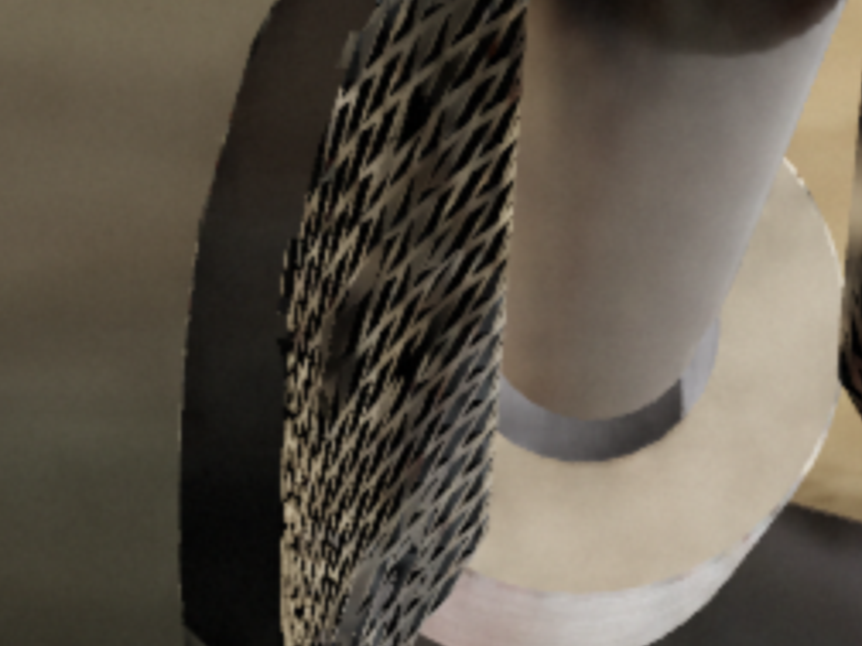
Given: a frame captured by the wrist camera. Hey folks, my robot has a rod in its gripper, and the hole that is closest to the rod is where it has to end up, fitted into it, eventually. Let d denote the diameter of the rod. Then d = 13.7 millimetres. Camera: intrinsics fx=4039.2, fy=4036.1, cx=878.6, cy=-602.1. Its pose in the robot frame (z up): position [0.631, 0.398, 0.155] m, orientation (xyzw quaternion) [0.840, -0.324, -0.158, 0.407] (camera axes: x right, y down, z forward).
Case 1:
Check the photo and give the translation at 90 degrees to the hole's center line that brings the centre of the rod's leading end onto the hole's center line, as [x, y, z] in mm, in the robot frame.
[0.9, 0.0, -2.5]
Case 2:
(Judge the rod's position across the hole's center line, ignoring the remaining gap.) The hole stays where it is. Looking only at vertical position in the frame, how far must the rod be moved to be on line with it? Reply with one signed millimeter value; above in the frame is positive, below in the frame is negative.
+2.5 mm
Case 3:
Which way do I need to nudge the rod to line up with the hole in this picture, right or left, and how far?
Right, 0.7 mm
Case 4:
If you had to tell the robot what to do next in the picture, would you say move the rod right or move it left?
I'd say move it right.
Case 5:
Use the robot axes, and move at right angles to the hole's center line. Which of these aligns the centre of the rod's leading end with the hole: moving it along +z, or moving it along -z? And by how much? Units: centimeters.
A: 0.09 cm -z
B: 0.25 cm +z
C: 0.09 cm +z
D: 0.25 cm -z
D
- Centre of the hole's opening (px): [584, 323]
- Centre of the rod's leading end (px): [592, 306]
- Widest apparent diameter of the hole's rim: 277 px
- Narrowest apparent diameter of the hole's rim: 271 px
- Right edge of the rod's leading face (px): [705, 308]
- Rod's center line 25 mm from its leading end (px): [615, 212]
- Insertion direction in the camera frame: [-0.13, 0.39, 0.91]
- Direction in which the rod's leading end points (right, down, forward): [-0.11, 0.40, 0.91]
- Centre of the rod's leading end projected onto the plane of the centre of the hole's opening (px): [572, 365]
